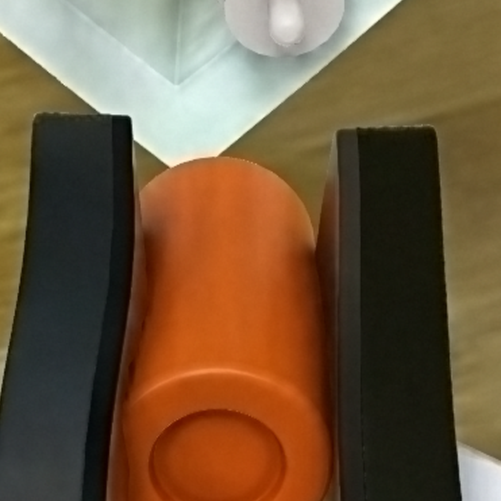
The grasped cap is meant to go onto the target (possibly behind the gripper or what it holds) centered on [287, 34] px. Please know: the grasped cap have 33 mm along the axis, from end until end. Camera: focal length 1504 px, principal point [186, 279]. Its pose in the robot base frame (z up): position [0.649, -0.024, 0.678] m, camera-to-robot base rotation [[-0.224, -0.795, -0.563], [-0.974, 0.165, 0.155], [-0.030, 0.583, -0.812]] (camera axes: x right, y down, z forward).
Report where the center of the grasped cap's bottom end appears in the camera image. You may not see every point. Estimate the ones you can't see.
[217, 244]
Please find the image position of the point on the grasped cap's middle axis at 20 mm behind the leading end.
[217, 366]
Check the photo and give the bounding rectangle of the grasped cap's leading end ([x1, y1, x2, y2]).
[120, 155, 313, 329]
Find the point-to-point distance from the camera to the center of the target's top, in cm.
14.8 cm
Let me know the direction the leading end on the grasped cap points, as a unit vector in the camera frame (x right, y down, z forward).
[0.02, -0.45, 0.89]
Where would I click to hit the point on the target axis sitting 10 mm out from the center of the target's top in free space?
[290, 83]
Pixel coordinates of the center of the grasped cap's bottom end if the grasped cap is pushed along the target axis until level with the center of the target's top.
[221, 71]
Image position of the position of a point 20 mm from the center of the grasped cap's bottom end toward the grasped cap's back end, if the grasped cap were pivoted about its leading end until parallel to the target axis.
[213, 403]
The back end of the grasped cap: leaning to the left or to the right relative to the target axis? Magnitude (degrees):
1.0° right
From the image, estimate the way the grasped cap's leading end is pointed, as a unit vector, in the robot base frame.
[-0.15, 0.05, -0.99]
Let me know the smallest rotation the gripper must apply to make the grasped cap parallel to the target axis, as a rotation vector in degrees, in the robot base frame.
[-3, -9, 0]
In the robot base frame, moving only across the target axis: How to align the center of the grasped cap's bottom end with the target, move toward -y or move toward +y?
-y
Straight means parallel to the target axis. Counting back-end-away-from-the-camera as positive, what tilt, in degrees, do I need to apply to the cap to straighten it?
9.0 degrees
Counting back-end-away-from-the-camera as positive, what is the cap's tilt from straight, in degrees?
-9.0 degrees
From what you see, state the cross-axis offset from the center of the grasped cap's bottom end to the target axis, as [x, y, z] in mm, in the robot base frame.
[2.6, -7.1, 0.0]
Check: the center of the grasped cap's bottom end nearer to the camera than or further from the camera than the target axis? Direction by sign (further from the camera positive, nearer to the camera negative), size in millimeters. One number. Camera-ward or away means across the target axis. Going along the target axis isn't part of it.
3.9
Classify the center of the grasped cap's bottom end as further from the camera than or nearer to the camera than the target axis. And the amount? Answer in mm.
3.9 mm further
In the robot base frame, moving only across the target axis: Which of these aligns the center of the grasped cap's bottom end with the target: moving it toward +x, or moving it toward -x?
+x
